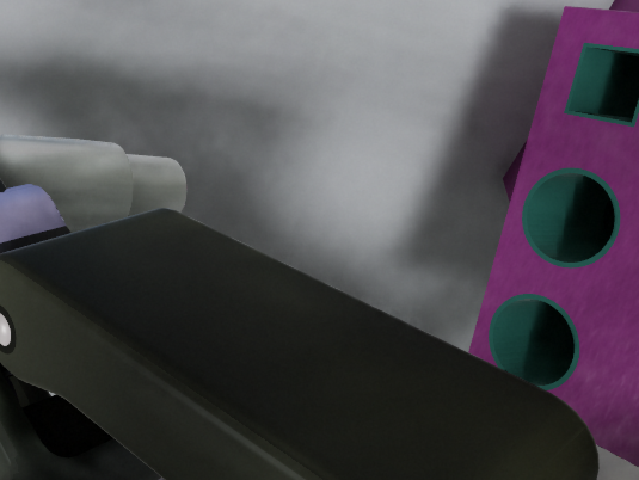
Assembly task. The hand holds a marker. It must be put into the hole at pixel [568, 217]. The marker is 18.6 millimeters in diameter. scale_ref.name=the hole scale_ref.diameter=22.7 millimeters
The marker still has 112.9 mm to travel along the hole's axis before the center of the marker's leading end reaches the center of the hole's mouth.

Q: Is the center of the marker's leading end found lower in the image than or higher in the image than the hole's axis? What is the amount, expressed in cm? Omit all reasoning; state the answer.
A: Higher, 0.4 cm

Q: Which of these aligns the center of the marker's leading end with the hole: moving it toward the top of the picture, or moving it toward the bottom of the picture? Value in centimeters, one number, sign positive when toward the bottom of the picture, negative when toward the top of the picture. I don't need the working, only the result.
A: 0.4

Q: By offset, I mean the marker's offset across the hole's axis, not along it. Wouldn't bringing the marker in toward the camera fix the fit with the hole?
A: Yes

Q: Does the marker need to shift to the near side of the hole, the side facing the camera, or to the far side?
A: near
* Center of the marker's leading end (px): x=170, y=190
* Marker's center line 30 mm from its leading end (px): x=34, y=186
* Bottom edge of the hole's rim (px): x=567, y=262
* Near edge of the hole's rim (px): x=614, y=219
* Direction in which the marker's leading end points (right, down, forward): [0.88, 0.01, 0.48]
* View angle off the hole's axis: 31°
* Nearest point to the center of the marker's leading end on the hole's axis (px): x=210, y=212
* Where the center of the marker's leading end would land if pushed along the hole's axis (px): x=519, y=201
